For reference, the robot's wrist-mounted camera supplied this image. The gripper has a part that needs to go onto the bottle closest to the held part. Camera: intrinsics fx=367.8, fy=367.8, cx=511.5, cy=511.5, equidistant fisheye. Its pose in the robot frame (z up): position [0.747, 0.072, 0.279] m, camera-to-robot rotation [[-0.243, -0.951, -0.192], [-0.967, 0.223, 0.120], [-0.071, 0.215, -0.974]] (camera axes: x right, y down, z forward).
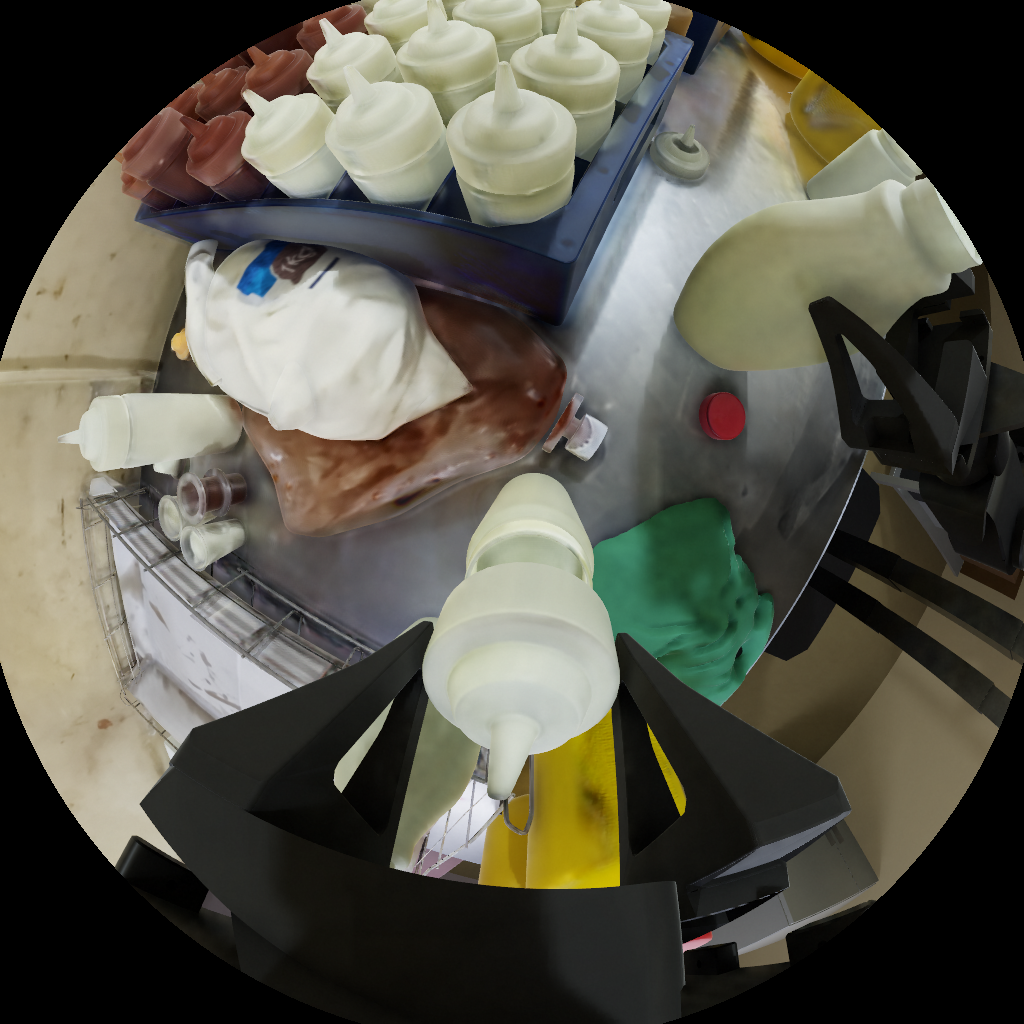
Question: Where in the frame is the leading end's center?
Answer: [524, 637]

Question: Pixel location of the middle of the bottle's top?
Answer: [528, 592]

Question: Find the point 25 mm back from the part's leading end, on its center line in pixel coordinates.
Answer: [518, 695]

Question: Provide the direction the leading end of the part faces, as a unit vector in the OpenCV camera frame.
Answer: [0.08, -0.33, 0.94]

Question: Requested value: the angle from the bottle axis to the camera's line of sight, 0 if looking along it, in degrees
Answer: 25

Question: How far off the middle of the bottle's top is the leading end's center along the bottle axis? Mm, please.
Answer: 27.9 mm

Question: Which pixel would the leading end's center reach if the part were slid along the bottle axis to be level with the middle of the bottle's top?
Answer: [527, 599]

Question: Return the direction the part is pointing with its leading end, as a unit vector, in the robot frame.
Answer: [0.11, -0.04, -0.99]

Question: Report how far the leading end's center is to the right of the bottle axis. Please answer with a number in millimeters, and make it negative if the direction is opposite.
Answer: 0.0

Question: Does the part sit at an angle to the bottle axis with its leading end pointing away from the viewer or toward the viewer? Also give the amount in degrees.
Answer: 7° toward

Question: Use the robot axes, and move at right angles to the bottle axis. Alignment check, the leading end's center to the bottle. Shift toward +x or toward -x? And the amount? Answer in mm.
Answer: 2.7 mm +x

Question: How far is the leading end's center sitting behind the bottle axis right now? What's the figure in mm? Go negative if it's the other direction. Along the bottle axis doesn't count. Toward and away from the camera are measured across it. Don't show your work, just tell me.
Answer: +2.8

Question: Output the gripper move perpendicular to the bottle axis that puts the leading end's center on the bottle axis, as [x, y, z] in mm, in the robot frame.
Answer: [2.7, -0.9, 0.0]
